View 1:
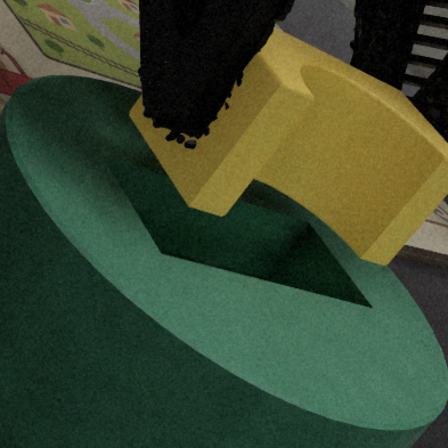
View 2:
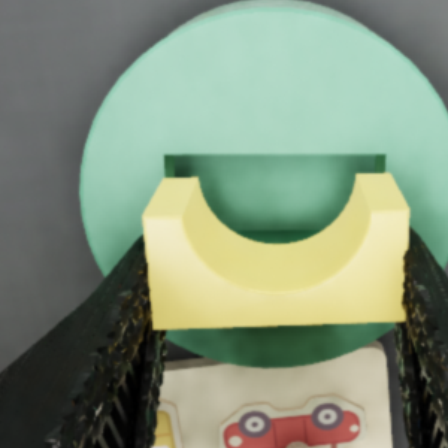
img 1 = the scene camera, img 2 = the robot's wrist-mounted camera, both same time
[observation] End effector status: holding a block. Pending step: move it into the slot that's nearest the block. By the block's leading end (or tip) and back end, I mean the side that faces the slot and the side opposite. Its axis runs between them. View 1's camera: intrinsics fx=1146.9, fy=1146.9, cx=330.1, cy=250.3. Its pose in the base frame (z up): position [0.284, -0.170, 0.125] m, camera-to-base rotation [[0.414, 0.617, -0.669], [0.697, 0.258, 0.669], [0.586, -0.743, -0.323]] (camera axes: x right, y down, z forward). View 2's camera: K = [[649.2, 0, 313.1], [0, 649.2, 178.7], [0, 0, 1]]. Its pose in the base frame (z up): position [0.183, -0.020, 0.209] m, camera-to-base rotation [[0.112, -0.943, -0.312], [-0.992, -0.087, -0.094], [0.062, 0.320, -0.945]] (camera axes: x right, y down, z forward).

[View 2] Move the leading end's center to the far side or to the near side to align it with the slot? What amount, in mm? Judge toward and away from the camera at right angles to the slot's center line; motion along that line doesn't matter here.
near side, 2.0 mm

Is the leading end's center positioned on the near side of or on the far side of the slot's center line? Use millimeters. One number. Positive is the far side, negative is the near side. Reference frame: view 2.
+2.0

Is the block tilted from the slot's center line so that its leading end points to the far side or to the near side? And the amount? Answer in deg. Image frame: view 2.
far side, 1°

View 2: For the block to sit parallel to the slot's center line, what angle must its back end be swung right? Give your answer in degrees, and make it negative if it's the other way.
+1

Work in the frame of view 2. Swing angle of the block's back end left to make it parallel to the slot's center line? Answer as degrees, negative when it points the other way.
-1

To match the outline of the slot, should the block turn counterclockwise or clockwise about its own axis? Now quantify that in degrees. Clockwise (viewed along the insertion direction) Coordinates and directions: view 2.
clockwise, 1°

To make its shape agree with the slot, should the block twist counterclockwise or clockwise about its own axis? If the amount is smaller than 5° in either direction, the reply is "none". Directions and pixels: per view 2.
none

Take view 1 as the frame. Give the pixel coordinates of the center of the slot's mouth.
(244, 236)

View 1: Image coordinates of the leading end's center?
(263, 196)

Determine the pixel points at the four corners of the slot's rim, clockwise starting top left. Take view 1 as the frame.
(101, 155), (309, 222), (373, 308), (161, 253)

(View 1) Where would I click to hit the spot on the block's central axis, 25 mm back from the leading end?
(338, 100)

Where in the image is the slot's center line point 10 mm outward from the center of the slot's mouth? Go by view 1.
(272, 198)

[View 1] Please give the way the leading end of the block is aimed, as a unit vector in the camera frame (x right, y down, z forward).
[-0.60, 0.73, 0.32]

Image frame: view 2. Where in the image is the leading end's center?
(278, 224)

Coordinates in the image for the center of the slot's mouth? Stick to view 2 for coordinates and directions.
(276, 205)

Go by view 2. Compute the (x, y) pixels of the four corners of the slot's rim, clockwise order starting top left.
(163, 154), (386, 154), (380, 253), (169, 255)

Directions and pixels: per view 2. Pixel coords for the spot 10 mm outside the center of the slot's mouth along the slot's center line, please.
(276, 219)

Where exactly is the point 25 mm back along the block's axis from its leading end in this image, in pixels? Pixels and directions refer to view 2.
(278, 265)

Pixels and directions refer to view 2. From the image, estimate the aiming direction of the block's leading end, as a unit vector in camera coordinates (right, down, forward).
[-0.05, -0.30, 0.95]

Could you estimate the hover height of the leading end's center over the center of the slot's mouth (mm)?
8.9 mm

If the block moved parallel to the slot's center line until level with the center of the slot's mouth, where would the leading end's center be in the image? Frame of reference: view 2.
(278, 212)

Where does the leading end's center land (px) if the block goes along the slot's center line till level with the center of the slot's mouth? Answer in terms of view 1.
(238, 229)
